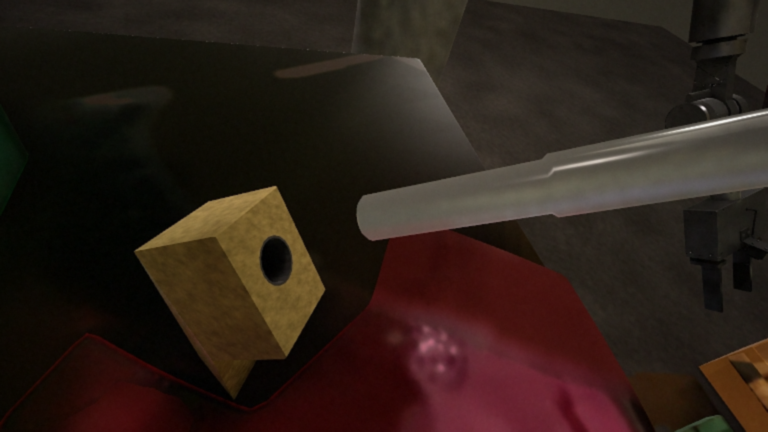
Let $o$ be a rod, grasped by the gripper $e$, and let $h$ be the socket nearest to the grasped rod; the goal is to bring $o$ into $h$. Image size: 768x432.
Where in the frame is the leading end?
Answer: (364, 218)
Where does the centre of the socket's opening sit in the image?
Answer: (277, 260)
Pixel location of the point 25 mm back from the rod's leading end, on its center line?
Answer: (483, 197)
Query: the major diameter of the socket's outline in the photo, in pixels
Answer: 46
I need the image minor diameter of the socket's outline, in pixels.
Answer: 29
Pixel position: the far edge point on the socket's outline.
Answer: (290, 257)
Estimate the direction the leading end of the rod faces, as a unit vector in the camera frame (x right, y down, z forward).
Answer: [-0.92, 0.16, 0.35]
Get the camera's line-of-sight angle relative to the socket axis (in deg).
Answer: 52
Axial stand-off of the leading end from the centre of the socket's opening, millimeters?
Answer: 22.2 mm
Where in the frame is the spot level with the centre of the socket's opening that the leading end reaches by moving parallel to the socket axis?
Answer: (280, 233)
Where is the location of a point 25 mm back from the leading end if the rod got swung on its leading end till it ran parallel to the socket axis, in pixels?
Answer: (483, 197)
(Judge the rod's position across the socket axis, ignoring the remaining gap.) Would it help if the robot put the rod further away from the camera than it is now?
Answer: No
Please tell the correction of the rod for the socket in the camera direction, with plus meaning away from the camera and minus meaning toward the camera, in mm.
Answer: -2.7 mm
